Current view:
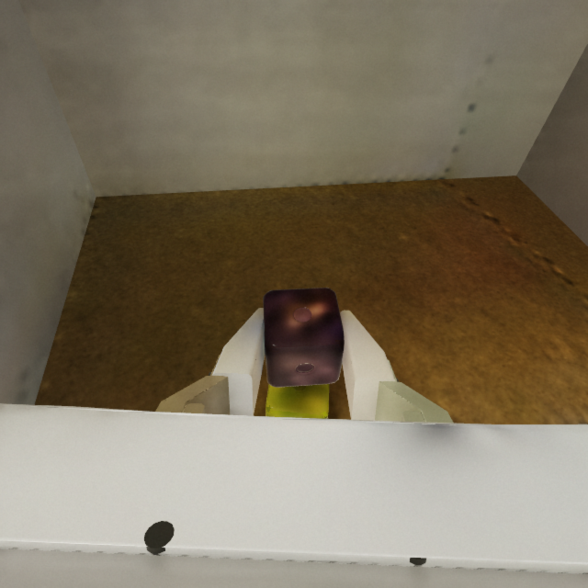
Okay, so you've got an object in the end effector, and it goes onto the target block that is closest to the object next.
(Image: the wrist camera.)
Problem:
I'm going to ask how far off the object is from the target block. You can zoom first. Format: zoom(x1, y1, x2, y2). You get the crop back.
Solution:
zoom(220, 290, 360, 430)
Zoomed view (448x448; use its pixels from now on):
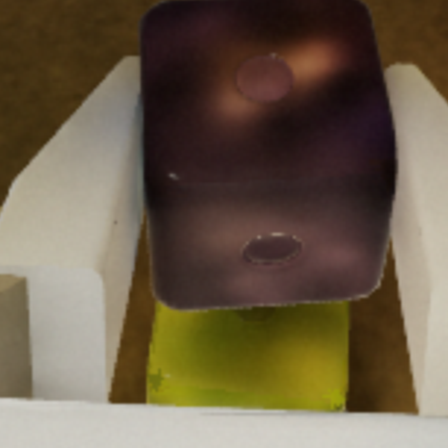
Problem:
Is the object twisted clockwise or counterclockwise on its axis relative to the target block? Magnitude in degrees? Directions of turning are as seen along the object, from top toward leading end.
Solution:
counterclockwise, 10 deg
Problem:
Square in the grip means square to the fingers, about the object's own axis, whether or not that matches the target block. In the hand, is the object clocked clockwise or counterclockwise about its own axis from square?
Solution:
counterclockwise
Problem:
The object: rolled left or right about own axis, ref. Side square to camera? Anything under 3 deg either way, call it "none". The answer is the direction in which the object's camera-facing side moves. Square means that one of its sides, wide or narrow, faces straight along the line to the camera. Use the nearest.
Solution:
right
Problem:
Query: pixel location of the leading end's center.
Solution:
[257, 215]
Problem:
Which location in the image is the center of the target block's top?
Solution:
[252, 300]
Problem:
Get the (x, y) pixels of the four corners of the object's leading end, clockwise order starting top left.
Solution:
[149, 135], [347, 124], [378, 303], [156, 318]
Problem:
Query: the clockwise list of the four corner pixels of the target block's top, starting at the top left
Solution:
[171, 212], [346, 228], [341, 398], [147, 378]
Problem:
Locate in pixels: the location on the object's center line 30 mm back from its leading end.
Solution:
[263, 101]
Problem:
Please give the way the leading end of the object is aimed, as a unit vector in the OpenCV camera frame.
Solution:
[-0.01, 0.67, 0.74]
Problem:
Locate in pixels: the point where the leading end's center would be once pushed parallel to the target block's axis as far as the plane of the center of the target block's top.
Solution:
[250, 299]
